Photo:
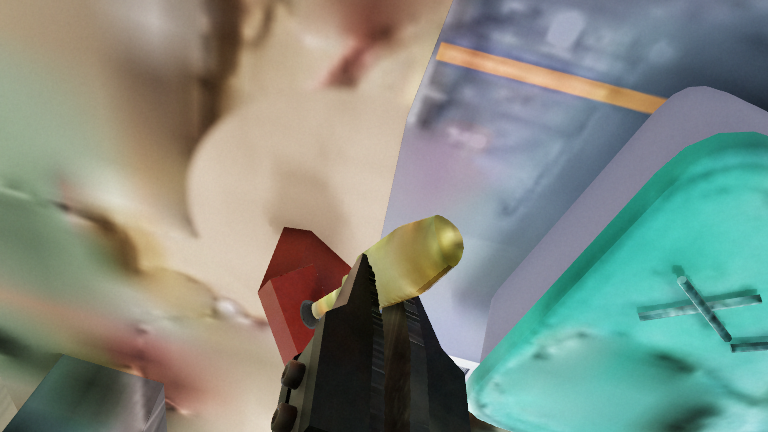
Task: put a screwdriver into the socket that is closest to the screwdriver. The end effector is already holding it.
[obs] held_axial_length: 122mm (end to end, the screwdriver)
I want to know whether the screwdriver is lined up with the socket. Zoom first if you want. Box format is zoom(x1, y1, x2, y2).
zoom(280, 250, 380, 350)
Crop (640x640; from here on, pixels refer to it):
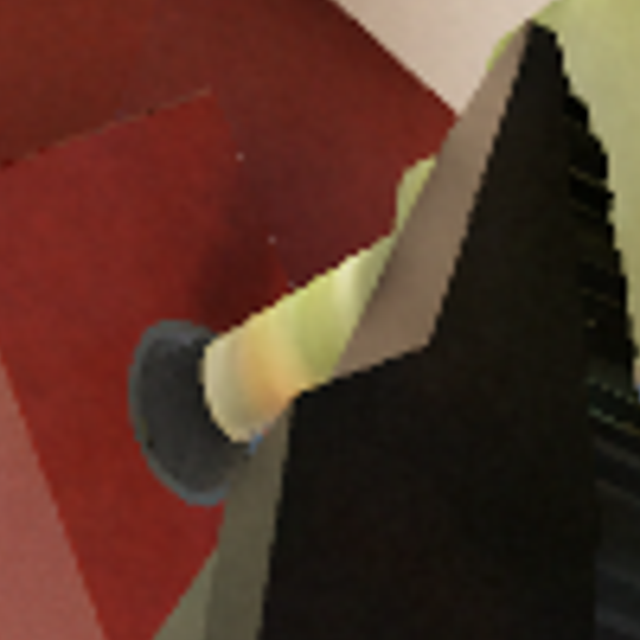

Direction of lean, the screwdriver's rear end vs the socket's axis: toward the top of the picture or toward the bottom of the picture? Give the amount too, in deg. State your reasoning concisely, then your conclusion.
Leading end at (230, 391)
50 mm back along its center line: (454, 280)
If it were straight, that would be at (445, 299)
The difference has a component of 19.7 px toward the top of the picture
At about 20.29 px/mm, that's 19.7 / 20.29 = 1.0 mm
Its rear end leans asin(1.0 / 50) = 1° that way, so its leading end points toward the bottom of the picture
Answer: up, 1°

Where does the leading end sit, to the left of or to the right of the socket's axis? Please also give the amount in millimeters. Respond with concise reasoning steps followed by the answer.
Leading end at (230, 391), socket at (195, 410)
Gap along the axis ≈ 1.6 mm
Pushed straight in, it lands at (225, 393)
Its miss has a component of 29.5 px right
Scale that way ≈ 15.7 px/mm
Offset = 29.5 / 15.7 = 1.9 mm
Answer: right, 1.9 mm

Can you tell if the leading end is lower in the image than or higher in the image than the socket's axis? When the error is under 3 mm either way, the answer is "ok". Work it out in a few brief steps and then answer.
Leading end at (230, 391), socket at (195, 410)
Gap along the axis ≈ 1.6 mm
Pushed straight in, it lands at (225, 393)
Its miss has a component of 17.5 px toward the top of the picture
Scale that way ≈ 16.1 px/mm
Offset = 17.5 / 16.1 = 1.1 mm
Answer: ok

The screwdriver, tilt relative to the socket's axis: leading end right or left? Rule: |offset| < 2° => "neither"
neither

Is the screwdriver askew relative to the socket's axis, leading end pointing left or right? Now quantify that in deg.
left, 1°
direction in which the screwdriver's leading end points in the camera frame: [-0.34, 0.27, 0.90]
